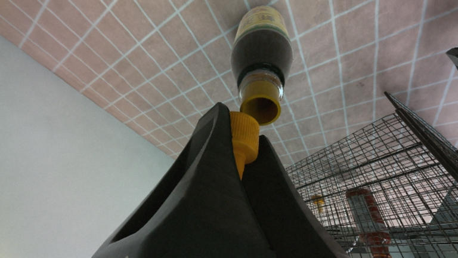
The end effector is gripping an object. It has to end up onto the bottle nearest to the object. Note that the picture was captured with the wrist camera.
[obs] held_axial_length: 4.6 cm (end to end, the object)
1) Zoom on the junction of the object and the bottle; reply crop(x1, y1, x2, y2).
crop(150, 30, 310, 190)
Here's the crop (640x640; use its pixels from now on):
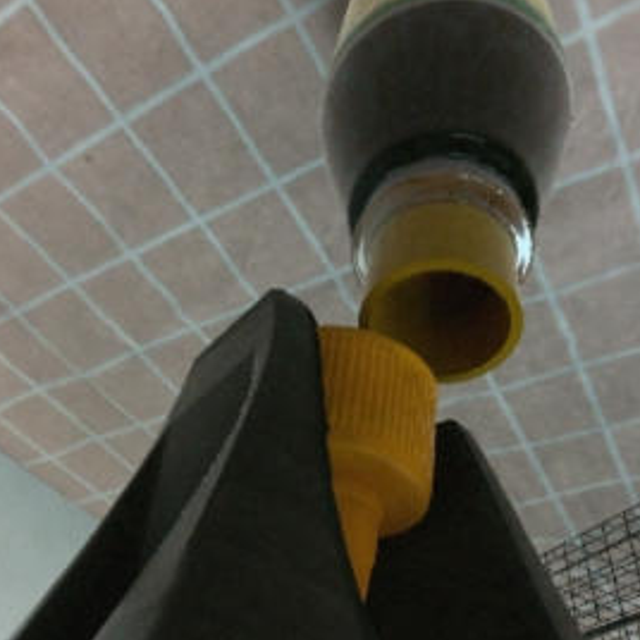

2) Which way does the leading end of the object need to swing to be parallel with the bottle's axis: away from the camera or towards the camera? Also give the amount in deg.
away, 6°

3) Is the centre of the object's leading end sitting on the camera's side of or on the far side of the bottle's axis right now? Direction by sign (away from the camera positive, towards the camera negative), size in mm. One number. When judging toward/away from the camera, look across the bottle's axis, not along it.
9.3

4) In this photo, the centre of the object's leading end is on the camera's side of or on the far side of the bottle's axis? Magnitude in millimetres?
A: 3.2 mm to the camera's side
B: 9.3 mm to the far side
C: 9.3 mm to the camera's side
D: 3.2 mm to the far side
B

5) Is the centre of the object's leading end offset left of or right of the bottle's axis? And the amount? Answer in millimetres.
left, 14.6 mm

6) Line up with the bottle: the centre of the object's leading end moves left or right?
right
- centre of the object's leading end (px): (340, 390)
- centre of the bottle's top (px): (438, 327)
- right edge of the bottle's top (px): (522, 333)
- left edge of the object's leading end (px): (245, 382)
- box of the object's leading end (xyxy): [245, 323, 438, 444]
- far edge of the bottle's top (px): (430, 384)
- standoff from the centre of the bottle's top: 6.5 mm
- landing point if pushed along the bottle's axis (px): (344, 362)
